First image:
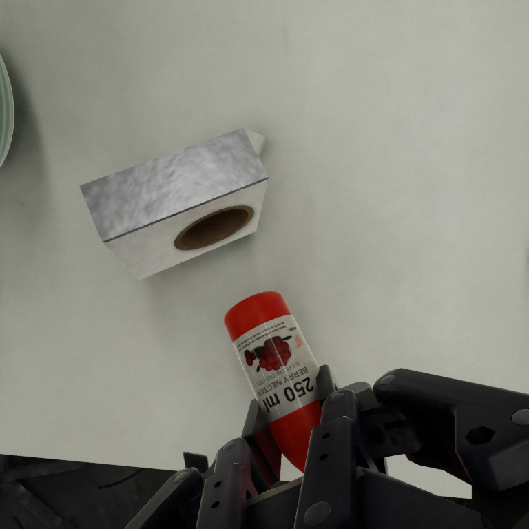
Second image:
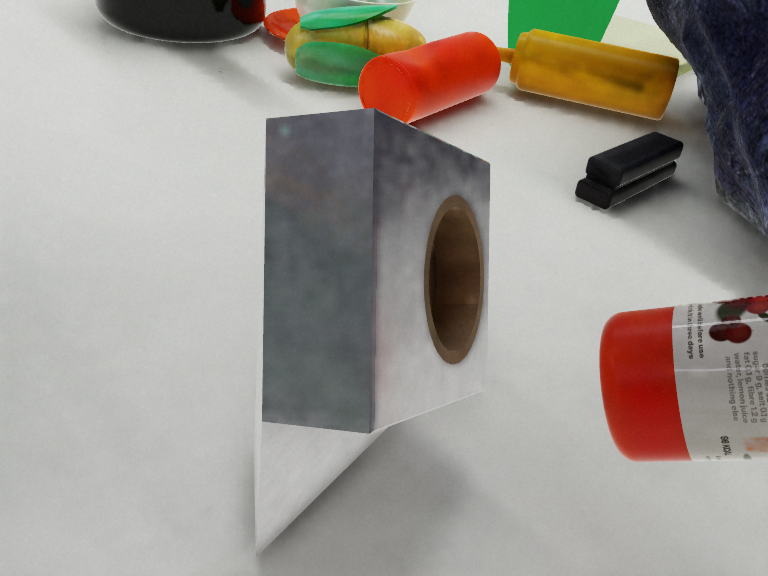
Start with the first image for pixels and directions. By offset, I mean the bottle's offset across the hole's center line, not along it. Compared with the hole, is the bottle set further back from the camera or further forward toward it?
Further back

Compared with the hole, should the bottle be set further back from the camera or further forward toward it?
Further forward

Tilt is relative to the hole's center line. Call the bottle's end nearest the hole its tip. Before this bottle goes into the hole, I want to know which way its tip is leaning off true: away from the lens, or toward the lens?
Away from the lens
